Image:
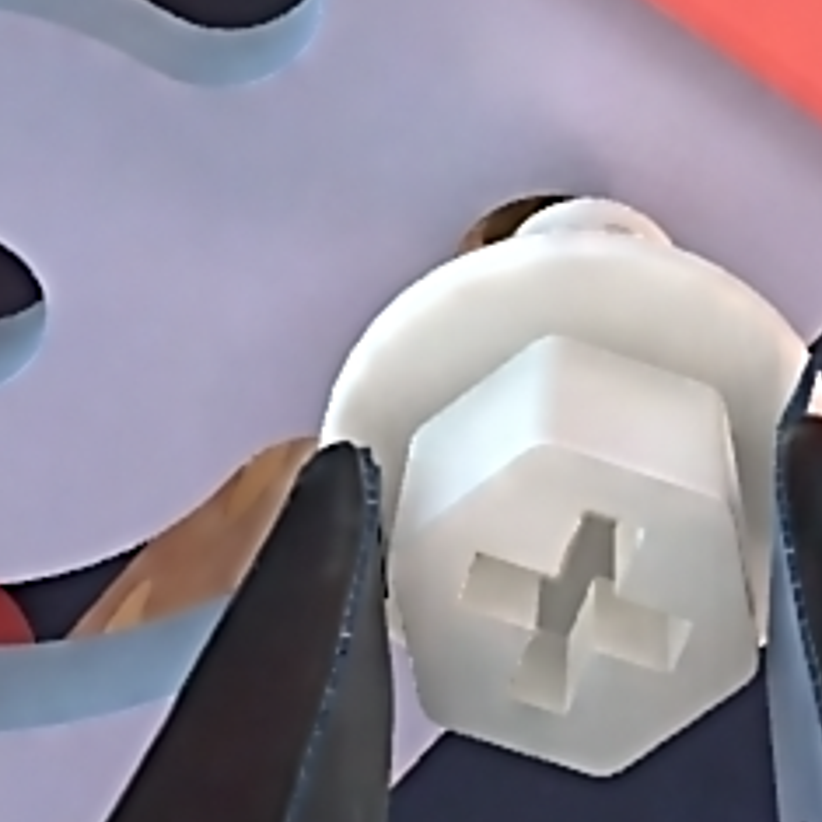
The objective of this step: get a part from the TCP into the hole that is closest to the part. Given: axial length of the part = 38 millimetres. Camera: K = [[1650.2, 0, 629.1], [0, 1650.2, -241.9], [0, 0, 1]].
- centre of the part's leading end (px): (586, 266)
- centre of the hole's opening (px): (544, 278)
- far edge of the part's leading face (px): (594, 340)
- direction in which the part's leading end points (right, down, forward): [0.00, -0.21, 0.98]
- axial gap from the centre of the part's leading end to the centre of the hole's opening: 4.4 mm
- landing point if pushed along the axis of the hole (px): (581, 233)
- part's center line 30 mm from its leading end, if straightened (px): (632, 562)
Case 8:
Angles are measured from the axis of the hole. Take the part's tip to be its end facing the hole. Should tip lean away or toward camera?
toward
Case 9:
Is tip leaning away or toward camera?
away
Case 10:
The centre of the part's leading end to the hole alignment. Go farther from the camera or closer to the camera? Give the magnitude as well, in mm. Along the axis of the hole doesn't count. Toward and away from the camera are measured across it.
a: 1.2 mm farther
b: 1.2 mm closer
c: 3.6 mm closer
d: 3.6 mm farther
d
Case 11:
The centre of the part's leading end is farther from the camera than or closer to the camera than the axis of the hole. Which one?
closer
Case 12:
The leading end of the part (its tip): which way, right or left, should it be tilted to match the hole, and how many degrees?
Left, 6°
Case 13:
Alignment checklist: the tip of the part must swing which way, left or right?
left
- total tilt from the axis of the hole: 9 degrees
